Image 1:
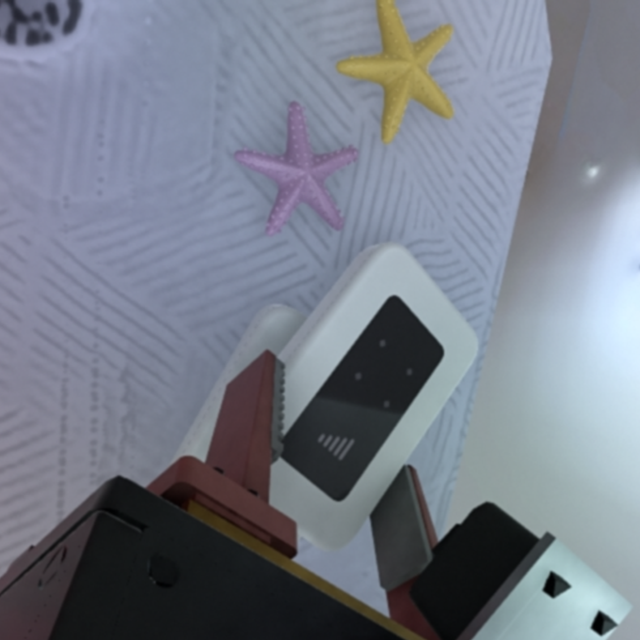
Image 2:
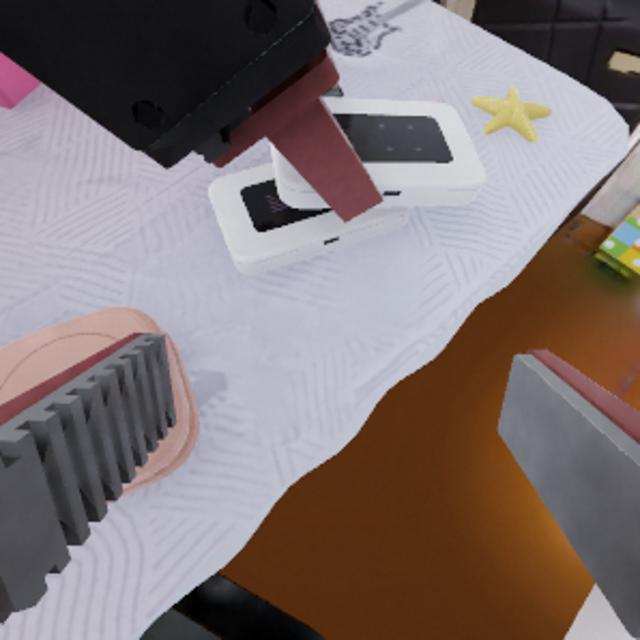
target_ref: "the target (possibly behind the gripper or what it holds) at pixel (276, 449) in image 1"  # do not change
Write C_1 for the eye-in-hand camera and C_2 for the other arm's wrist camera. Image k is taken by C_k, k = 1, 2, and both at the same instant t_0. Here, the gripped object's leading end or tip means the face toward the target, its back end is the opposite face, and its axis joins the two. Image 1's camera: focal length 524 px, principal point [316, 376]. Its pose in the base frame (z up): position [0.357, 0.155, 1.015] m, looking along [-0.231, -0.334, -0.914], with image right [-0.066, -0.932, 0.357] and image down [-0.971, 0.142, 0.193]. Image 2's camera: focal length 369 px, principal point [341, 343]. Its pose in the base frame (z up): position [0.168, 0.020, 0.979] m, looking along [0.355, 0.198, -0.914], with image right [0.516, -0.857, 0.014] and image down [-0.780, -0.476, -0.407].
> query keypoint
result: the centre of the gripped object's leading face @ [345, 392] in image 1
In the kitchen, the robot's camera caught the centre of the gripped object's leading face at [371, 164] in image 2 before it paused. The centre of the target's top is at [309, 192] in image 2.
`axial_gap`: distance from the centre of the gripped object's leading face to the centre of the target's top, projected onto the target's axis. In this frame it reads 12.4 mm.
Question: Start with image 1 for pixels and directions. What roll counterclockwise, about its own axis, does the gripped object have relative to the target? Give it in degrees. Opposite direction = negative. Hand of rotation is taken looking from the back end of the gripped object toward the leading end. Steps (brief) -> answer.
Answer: Across its leading end, its midline runs from [262, 505] to [419, 292]
Matched to the target, that would run from [285, 517] to [401, 276]
So it's rolled about 12° clockwise
Answer: -12
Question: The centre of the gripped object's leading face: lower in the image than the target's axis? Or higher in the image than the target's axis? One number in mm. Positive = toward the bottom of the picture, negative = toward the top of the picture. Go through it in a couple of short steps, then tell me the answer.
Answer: Leading end at [345, 392], target at [276, 449]
Gap along the axis ≈ 12.4 mm
Pushed straight on, it lands at [332, 385]
Its miss has a component of 58.4 px toward the top of the picture
Scale that way ≈ 2.59 px/mm
Offset = 58.4 / 2.59 = 22.5 mm
Answer: -22.5
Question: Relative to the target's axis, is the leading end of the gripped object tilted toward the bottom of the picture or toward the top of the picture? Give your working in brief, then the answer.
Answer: Leading end at [345, 392]
10 mm back along its center line: [360, 395]
If it were straight, that would be at [357, 399]
The difference has a component of 2.8 px toward the top of the picture
At about 2.89 px/mm, that's 2.8 / 2.89 = 1.0 mm
Its back end leans asin(1.0 / 10) = 6° that way, so its leading end points toward the bottom of the picture
Answer: Down
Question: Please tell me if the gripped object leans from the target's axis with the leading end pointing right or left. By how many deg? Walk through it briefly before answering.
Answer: Leading end at [345, 392]
10 mm back along its center line: [360, 395]
If it were straight, that would be at [357, 399]
The difference has a component of 3.1 px right
At about 2.71 px/mm, that's 3.1 / 2.71 = 1.1 mm
Its back end leans asin(1.1 / 10) = 6° that way, so its leading end points left
Answer: Left, 6°
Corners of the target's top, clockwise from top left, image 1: [277, 297], [396, 373], [276, 584], [140, 535]
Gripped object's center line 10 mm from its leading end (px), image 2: [377, 145]
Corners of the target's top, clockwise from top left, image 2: [203, 179], [370, 133], [417, 205], [234, 263]
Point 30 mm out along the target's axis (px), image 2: [305, 138]
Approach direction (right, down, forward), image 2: [-0.01, 0.41, 0.91]
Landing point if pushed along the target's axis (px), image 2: [369, 184]
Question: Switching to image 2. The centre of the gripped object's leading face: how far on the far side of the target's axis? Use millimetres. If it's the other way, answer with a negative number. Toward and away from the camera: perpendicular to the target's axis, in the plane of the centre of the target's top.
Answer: 6.1
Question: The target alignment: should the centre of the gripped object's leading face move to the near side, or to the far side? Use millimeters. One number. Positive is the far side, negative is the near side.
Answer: -6.1
